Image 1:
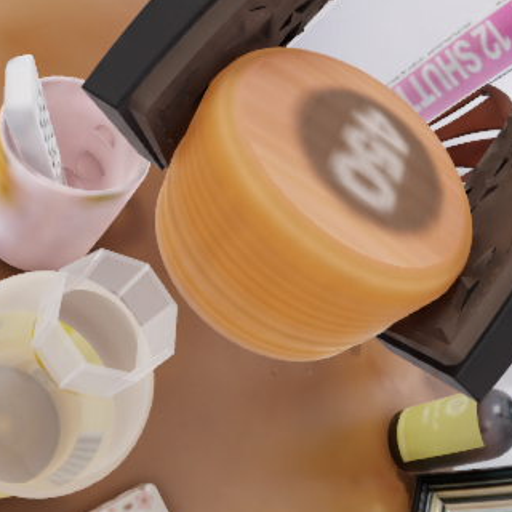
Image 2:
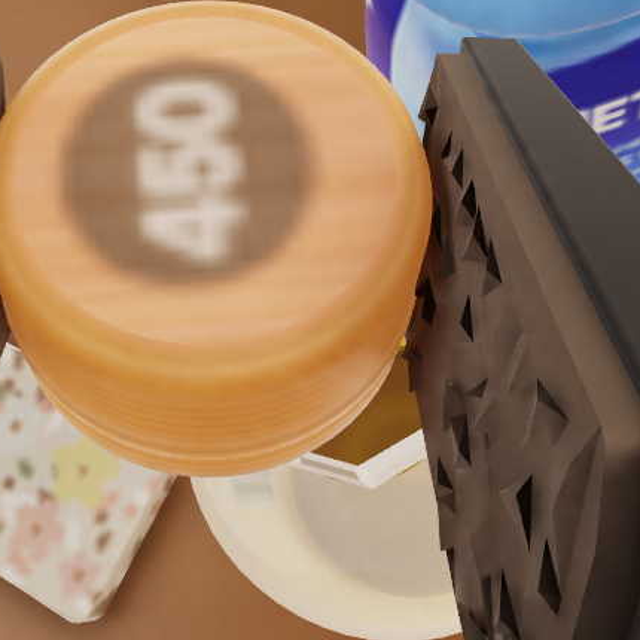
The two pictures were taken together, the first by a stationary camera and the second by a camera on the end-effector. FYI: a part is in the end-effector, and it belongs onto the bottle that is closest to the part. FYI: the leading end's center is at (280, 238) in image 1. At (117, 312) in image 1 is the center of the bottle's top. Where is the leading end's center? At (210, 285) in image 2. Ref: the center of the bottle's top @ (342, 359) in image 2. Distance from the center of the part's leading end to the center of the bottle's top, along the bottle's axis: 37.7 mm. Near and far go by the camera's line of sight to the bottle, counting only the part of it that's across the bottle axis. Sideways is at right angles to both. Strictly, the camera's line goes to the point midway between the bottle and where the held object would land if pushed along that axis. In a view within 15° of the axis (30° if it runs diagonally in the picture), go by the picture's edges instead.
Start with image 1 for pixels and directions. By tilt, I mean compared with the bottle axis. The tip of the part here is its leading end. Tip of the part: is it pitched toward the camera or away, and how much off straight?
Away, 13°
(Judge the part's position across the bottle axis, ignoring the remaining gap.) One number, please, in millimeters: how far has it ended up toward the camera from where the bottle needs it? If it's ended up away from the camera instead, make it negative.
-1.6 mm
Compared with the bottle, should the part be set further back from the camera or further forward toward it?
Further forward
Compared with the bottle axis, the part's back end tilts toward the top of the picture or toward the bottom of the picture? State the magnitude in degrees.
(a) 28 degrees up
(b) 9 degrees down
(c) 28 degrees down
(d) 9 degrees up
d
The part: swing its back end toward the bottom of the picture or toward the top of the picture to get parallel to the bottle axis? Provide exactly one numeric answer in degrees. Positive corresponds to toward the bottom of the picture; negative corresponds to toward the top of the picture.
9
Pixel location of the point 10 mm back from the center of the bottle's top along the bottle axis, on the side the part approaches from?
(141, 290)
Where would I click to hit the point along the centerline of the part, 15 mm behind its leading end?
(345, 168)
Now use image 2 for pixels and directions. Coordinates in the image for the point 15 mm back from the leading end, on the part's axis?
(205, 194)
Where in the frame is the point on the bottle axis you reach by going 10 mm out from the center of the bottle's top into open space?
(332, 342)
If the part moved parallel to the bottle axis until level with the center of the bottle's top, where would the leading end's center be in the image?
(285, 364)
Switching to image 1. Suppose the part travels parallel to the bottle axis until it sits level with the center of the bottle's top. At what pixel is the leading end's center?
(145, 334)
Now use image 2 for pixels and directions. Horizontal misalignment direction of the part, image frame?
left
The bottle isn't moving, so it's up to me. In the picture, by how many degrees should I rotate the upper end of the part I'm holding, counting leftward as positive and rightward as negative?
11°
